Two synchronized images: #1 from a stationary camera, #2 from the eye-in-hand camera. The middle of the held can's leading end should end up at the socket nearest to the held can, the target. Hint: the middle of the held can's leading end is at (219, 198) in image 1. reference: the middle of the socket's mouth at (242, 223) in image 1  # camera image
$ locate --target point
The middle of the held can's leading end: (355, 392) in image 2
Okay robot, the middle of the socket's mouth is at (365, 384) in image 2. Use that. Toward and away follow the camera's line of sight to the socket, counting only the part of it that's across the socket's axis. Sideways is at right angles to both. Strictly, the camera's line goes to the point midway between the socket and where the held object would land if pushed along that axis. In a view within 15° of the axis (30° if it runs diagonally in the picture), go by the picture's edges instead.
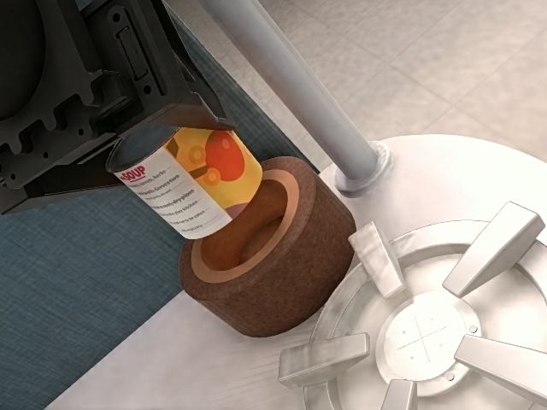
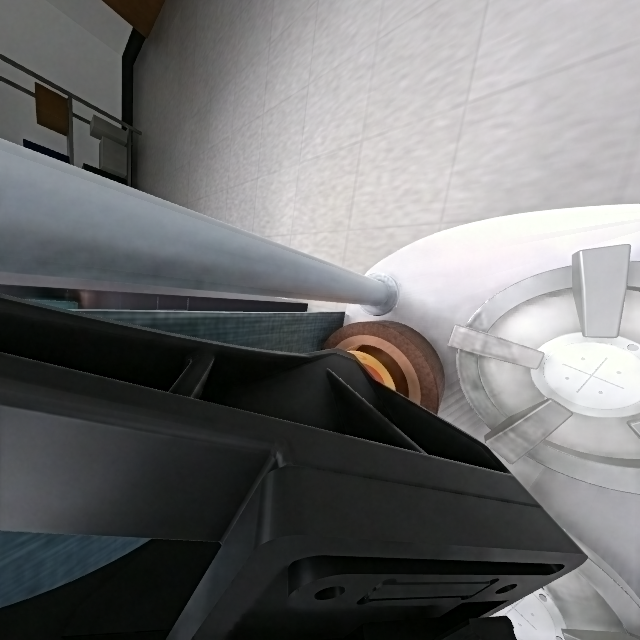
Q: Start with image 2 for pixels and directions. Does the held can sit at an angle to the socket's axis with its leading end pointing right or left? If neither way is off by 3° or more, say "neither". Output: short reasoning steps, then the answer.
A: Leading end at (355, 392)
10 mm back along its center line: (348, 395)
If it were straight, that would be at (348, 396)
The difference has a component of 0.5 px left
At about 1.36 px/mm, that's 0.5 / 1.36 = 0.4 mm
Its tail end leans asin(0.4 / 10) = 2° that way, so its leading end points right
=> neither

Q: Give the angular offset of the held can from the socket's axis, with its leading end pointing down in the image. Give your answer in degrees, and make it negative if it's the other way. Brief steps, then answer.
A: Leading end at (355, 392)
10 mm back along its center line: (348, 395)
If it were straight, that would be at (348, 396)
The difference has a component of 0.9 px up in the image
At about 1.46 px/mm, that's 0.9 / 1.46 = 0.6 mm
Its tail end leans asin(0.6 / 10) = 3° that way, so its leading end points down in the image
=> 3

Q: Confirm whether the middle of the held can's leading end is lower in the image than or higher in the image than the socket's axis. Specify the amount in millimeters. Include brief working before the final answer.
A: Leading end at (355, 392), socket at (365, 384)
Gap along the axis ≈ 23.7 mm
Pushed straight in, it lands at (368, 382)
Its miss has a component of 2.4 px up in the image
Scale that way ≈ 1.22 px/mm
Offset = 2.4 / 1.22 = 2.0 mm
=> 2.0 mm higher
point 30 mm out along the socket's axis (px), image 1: (208, 192)
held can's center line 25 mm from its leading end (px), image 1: (191, 167)
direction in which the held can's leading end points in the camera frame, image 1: [0.57, 0.65, 0.50]
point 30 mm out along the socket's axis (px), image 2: (348, 396)
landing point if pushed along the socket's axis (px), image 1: (246, 222)

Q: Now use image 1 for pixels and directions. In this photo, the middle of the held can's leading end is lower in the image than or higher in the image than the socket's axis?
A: higher
